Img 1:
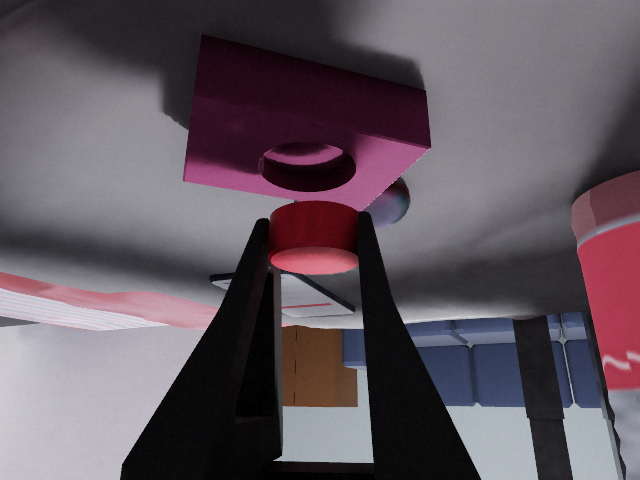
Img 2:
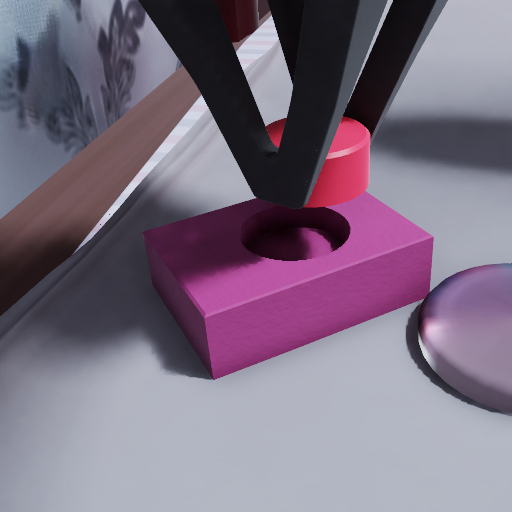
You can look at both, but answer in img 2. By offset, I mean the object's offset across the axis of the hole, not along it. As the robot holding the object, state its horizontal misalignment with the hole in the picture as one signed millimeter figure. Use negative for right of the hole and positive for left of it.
-6.0 mm
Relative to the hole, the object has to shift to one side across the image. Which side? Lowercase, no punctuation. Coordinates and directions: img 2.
left
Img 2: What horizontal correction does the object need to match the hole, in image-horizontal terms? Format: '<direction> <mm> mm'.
left 6.0 mm
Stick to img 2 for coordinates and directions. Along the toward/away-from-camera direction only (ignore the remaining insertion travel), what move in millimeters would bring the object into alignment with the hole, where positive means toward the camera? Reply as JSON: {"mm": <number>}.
{"mm": -1.3}
